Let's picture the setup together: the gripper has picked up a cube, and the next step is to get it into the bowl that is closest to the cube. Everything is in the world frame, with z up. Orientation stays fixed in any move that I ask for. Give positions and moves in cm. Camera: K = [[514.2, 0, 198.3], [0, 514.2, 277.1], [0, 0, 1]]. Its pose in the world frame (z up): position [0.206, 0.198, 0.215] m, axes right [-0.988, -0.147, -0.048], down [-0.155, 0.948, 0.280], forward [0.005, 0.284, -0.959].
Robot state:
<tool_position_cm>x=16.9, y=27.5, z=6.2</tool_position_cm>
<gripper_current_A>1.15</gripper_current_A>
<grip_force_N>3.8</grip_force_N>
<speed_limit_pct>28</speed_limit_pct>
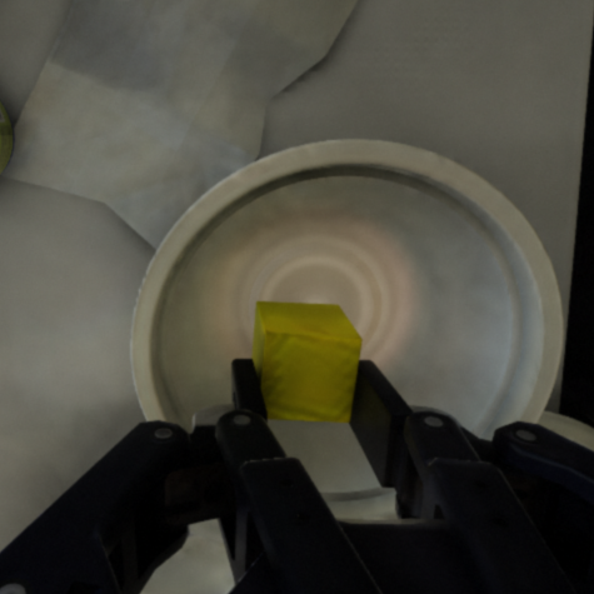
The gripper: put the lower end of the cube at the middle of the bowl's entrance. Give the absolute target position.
x=15.0, y=28.0, z=5.9
